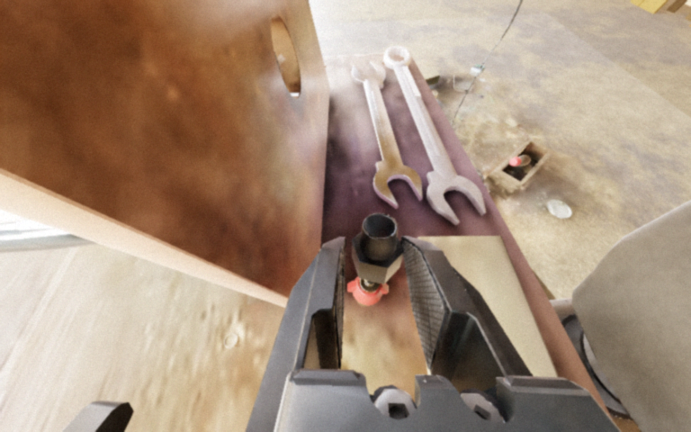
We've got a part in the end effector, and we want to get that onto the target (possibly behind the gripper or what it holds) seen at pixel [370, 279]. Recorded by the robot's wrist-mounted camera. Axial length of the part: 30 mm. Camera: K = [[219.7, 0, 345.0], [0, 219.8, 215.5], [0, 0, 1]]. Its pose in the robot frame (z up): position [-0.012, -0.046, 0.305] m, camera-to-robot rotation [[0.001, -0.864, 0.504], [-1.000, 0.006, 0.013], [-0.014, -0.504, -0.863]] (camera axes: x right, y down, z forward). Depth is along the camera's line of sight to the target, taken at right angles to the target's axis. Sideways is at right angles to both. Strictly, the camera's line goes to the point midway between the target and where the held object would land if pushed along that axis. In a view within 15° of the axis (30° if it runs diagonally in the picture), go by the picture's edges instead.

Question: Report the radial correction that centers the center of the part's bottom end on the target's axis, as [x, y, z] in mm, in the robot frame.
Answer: [-7.9, 2.7, 0.0]
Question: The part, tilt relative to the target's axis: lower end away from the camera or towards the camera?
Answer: towards
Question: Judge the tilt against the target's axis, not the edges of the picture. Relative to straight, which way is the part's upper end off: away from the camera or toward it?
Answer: Its upper end is off away from the camera.
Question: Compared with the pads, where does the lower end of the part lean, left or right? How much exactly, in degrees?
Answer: 0.4° right
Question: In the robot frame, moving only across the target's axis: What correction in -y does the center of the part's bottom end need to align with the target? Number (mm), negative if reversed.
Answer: -2.7
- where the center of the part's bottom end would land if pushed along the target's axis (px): (374, 264)
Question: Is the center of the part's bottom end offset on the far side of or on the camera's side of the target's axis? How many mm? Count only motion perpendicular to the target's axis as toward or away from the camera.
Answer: 8.4 mm to the far side
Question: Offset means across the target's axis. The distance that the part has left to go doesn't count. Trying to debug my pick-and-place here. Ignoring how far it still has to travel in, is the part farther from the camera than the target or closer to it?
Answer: Farther
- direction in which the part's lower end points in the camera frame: [0.03, 0.67, 0.74]
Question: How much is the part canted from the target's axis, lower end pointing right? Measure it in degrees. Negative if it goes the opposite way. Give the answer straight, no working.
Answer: 5.2
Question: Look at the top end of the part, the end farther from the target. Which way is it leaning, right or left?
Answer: Left
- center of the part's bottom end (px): (375, 262)
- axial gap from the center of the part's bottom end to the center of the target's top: 3.8 mm
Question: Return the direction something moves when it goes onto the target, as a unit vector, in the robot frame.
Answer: [0.00, 0.00, -1.00]
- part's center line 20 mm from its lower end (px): (378, 239)
